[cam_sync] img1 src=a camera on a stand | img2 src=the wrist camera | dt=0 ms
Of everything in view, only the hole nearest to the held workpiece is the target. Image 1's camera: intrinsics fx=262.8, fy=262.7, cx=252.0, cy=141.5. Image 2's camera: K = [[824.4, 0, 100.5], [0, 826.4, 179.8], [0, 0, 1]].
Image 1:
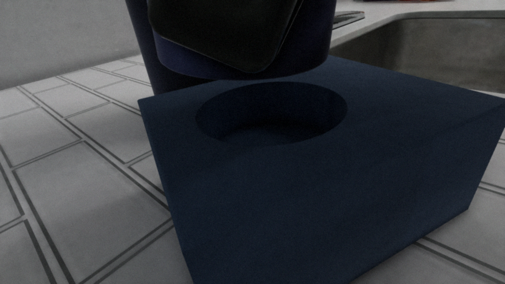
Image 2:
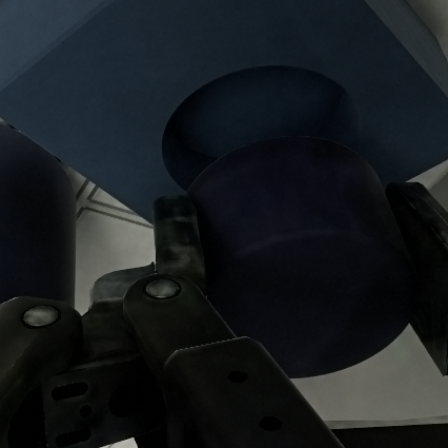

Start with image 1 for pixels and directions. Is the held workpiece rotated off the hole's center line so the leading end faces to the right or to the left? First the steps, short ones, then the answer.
Leading end at (243, 53)
10 mm back along its center line: (242, 11)
If it were straight, that would be at (239, 11)
The difference has a component of 3.9 px to the right
At about 4.17 px/mm, that's 3.9 / 4.17 = 0.9 mm
Its tail end leans asin(0.9 / 10) = 5° that way, so its leading end points to the left
Answer: left
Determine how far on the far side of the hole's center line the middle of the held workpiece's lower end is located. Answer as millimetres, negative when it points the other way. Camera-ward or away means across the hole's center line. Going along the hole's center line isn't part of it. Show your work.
Image 1: leading end at (243, 53), hole at (269, 106)
Image 2: leading end at (279, 212), hole at (260, 143)
Let g be the gap along the axis, d the offset away from image 1's camera, and s the offset to the right in image 1
s ≈ -5.6 mm
In image 1 it looks 14.0 mm out along the axis: 0.92 g + 0.4 d + 0.02 s = 14.0
In image 2 it looks 1.0 mm across the axis (right is positive): -1.0 d - 0.04 s = 1.0
Solving: g = 15.7 mm, d = -0.8 mm
Answer: -0.8
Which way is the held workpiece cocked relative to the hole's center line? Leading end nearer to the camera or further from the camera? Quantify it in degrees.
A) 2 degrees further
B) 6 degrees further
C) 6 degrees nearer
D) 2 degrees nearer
A
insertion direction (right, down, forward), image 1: [0.10, 0.85, 0.52]
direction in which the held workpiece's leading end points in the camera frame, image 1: [0.01, 0.84, 0.54]
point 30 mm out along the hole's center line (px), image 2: (281, 251)
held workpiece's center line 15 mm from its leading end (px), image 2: (292, 265)
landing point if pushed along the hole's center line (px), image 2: (268, 159)
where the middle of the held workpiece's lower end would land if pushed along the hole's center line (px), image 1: (250, 109)
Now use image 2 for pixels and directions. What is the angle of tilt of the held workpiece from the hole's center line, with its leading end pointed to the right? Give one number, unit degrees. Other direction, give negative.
-2
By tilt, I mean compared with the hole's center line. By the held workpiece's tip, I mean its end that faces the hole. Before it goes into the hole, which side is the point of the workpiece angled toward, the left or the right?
It's angled toward the left.
